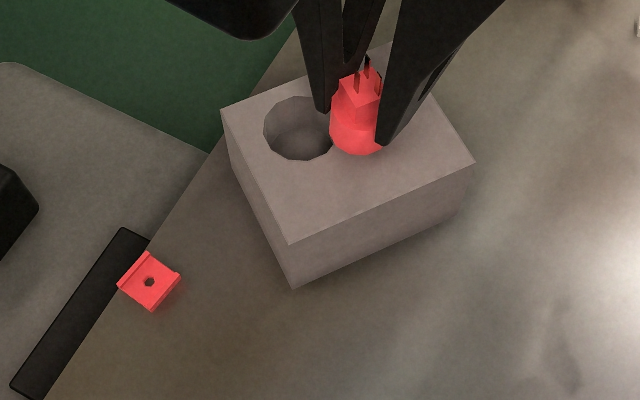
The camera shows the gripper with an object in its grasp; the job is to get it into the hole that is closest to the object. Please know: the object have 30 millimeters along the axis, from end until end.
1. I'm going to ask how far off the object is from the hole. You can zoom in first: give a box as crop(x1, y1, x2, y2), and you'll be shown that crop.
crop(200, 10, 510, 320)
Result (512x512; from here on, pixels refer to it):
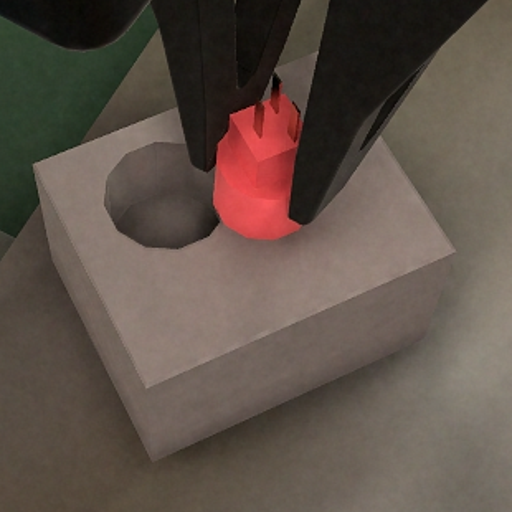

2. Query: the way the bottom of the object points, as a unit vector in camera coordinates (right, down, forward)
[-0.02, 0.45, 0.90]

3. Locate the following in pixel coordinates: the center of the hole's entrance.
(166, 194)

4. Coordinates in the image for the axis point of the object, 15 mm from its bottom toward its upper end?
(268, 150)

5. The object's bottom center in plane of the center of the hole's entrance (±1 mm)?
Yes

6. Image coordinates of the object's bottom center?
(262, 199)

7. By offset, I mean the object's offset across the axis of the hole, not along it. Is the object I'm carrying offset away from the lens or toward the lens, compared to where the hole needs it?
It's offset toward the lens.

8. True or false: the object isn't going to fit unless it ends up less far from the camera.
False

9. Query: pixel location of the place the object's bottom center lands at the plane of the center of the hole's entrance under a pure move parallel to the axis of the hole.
(262, 200)

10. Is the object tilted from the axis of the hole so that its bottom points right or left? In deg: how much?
0.8 deg left
